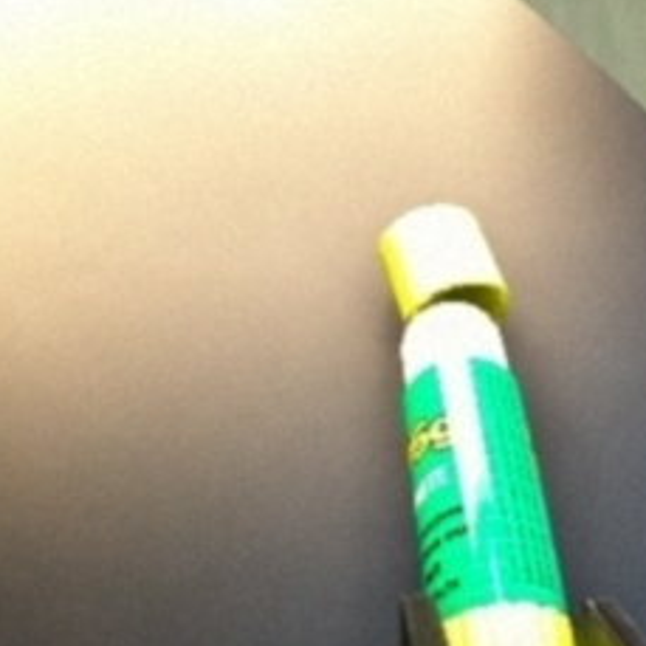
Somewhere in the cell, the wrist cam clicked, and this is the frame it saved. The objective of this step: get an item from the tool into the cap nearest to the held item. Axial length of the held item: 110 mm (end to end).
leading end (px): (449, 335)
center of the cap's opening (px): (458, 315)
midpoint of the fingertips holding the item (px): (503, 641)
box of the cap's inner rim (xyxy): [410, 284, 506, 344]
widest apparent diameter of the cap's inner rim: 100 px
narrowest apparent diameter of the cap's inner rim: 54 px
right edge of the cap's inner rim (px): (506, 299)
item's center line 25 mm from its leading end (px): (461, 400)
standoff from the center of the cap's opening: 5.6 mm
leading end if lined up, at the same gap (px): (464, 331)
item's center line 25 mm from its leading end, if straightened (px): (477, 412)
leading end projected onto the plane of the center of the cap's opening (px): (443, 319)
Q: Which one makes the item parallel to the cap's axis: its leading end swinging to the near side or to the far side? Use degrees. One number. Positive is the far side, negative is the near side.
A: -17
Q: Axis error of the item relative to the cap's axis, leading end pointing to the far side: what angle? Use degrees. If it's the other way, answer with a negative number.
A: 17
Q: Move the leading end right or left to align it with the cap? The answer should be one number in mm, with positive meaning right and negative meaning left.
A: 4.4
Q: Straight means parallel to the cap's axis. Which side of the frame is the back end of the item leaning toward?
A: Left
